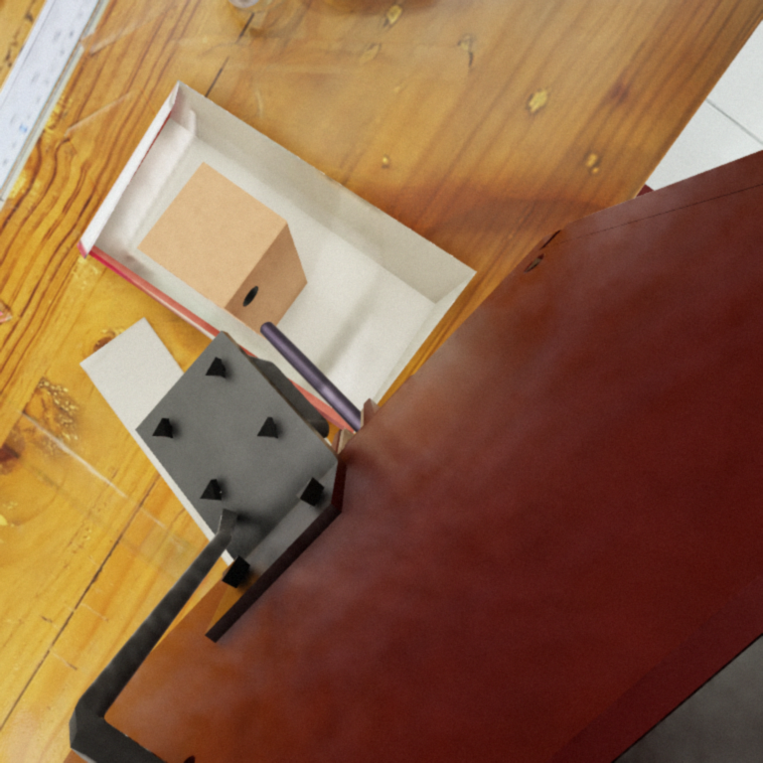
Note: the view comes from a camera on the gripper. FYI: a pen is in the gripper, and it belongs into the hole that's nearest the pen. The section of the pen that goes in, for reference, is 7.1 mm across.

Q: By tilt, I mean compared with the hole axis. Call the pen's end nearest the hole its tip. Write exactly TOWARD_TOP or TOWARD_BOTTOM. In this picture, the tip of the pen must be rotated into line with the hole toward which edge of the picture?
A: TOWARD_BOTTOM
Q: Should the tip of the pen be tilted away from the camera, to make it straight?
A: No
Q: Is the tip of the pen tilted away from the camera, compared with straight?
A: Yes
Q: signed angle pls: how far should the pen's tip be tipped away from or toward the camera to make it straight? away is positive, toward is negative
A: -14°
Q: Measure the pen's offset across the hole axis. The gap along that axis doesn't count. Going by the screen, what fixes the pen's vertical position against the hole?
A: Bring it higher
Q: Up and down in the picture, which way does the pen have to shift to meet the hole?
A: Up
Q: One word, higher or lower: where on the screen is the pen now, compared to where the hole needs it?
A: lower
